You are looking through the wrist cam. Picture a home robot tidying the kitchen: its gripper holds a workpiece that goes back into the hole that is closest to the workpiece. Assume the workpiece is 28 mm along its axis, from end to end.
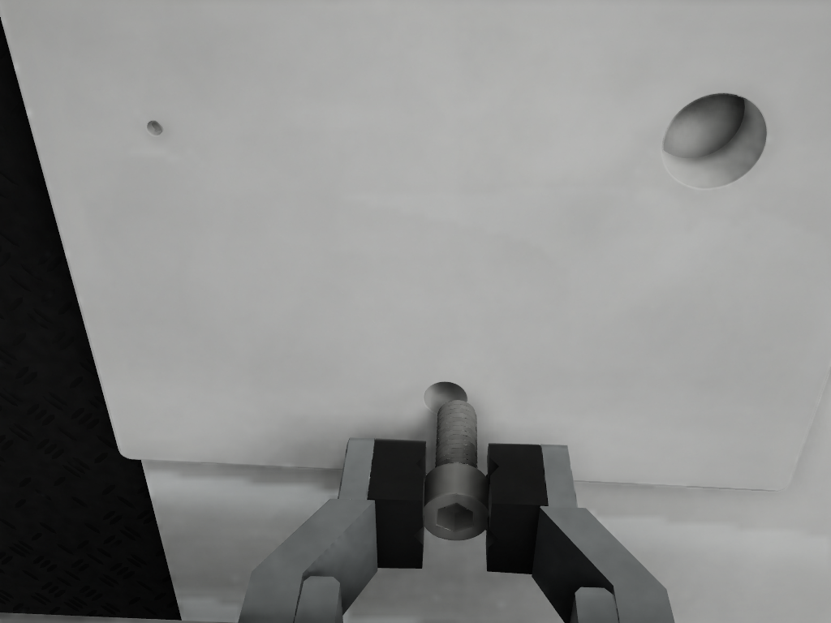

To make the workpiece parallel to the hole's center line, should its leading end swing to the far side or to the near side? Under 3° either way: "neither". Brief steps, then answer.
If it were straight, the workpiece would be seen about 41° from end-on
It's seen about 42° from end-on
Its back end leans 42 - 41 = 1° to the far side, so its leading end points to the near side
Answer: neither
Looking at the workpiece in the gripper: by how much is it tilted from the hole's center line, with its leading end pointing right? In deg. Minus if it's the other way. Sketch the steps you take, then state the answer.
Leading end at [457, 414]
20 mm back along its center line: [456, 485]
If it were straight, that would be at [454, 483]
The difference has a component of 1.8 px right
At about 5.23 px/mm, that's 1.8 / 5.23 = 0.3 mm
Its back end leans asin(0.3 / 20) = 1° that way, so its leading end points left
Answer: -1
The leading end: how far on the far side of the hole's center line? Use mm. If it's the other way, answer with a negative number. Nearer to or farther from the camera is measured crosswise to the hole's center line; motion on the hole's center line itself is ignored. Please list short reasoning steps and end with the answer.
Leading end at [457, 414], hole at [445, 399]
Gap along the axis ≈ 1.4 mm
Pushed straight in, it lands at [457, 410]
Its miss has a component of 10.9 px to the far side
Scale that way ≈ 3.62 px/mm
Offset = 10.9 / 3.62 = 3.0 mm
Answer: 3.0
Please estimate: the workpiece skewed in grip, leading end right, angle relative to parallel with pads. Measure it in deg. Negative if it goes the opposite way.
0
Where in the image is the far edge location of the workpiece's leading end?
[456, 429]
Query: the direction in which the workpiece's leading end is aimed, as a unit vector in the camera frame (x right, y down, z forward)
[0.05, -0.57, 0.82]
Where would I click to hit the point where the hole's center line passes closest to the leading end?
[445, 403]
